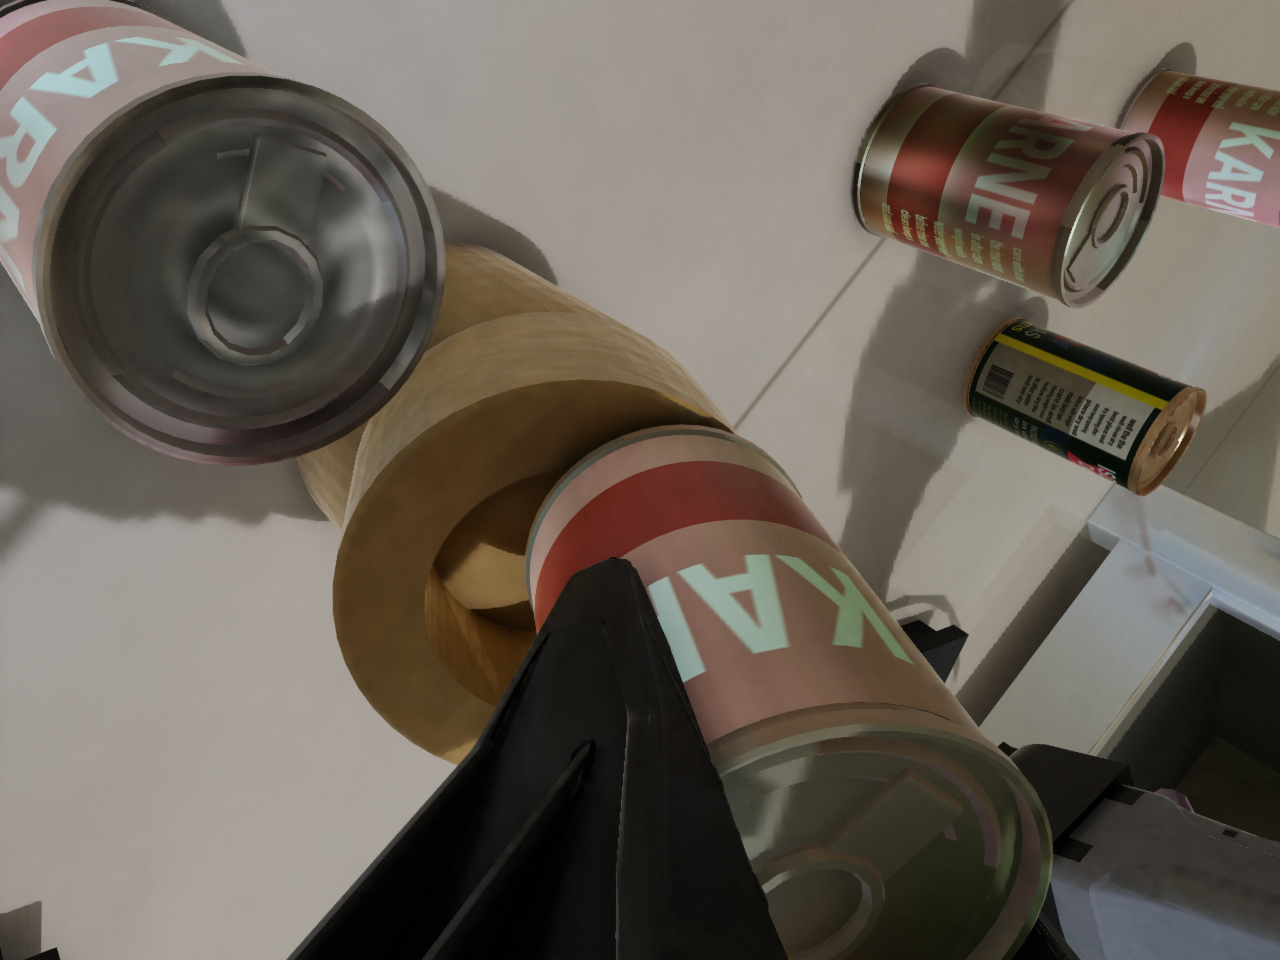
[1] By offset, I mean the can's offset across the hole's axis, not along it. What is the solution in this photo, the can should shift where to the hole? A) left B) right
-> A
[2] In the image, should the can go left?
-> Yes
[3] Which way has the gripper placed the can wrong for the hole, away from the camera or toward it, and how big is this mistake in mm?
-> Toward the camera, 3.8 mm.
